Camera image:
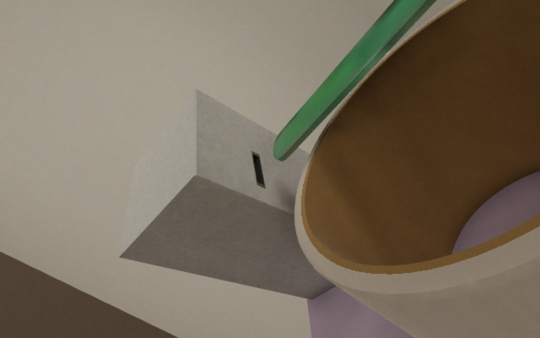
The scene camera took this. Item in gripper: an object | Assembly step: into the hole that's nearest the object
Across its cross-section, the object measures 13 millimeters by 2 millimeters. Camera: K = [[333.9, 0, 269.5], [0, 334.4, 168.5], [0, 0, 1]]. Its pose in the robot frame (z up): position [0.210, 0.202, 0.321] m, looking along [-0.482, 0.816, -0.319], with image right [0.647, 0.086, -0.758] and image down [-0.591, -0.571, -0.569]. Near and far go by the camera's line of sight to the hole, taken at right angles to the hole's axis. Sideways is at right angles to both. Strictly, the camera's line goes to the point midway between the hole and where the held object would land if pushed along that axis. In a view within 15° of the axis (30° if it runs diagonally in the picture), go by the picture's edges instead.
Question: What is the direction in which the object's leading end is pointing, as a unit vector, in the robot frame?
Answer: [-0.99, 0.05, -0.09]
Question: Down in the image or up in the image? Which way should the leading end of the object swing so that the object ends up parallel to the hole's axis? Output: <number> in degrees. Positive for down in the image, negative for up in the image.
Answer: -4
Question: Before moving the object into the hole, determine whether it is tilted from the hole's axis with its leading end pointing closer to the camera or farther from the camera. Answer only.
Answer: farther
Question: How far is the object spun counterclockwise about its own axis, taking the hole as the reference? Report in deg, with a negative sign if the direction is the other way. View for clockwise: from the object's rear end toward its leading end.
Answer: -7
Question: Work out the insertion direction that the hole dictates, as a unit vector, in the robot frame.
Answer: [-1.00, 0.00, 0.00]
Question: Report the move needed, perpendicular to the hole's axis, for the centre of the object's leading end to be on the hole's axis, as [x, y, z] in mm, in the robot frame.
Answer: [0.0, -0.4, 0.4]
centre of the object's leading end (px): (275, 153)
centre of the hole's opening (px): (258, 169)
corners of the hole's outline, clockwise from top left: (252, 153), (259, 157), (264, 185), (257, 182)
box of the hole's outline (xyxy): [252, 153, 264, 185]
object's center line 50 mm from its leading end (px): (381, 36)
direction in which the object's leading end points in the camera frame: [-0.57, 0.61, 0.55]
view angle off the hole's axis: 60°
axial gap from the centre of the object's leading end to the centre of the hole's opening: 9.2 mm
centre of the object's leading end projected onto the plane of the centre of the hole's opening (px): (259, 169)
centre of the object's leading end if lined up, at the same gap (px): (274, 153)
